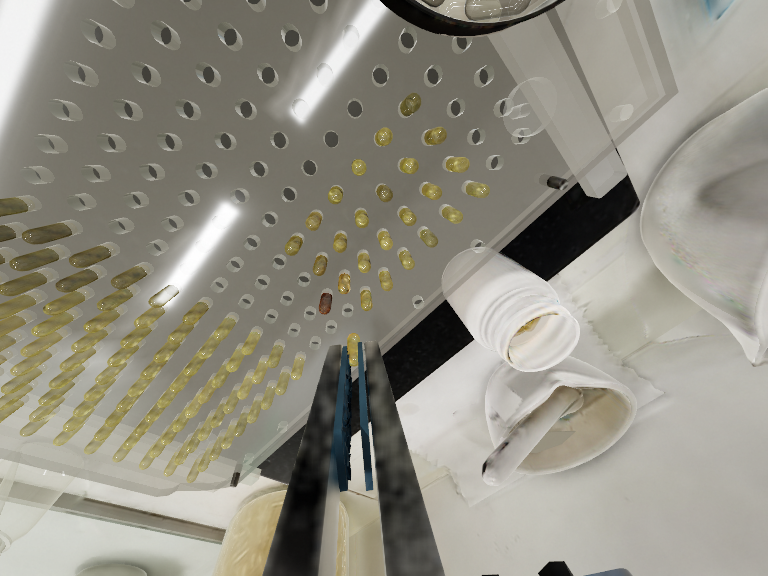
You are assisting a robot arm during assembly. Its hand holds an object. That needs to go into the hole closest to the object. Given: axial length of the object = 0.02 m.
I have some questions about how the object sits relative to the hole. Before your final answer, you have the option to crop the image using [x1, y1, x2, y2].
[300, 300, 400, 400]
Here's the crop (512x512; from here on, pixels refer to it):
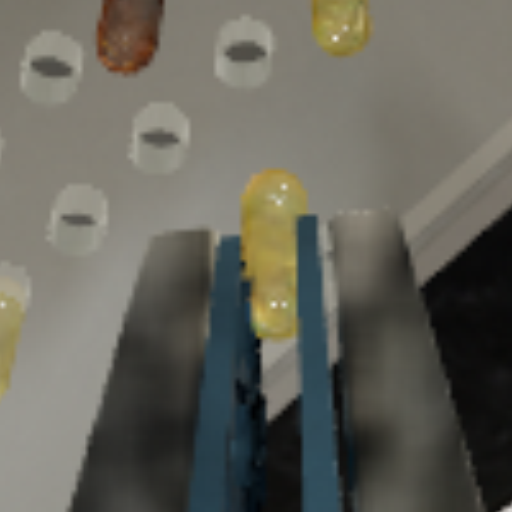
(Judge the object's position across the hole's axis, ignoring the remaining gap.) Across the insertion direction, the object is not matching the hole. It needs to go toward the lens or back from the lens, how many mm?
Back from the lens, 3.7 mm.
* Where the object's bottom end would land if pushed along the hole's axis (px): x=271, y=37
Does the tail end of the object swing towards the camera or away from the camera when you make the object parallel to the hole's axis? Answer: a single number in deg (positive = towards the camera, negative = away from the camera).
1
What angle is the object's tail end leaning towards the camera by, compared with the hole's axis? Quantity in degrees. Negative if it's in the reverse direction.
-1
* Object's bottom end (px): x=273, y=181
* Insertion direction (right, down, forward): [-0.12, -0.45, 0.88]
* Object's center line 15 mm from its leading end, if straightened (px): x=275, y=290
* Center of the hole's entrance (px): x=245, y=65
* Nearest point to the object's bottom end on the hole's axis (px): x=242, y=212
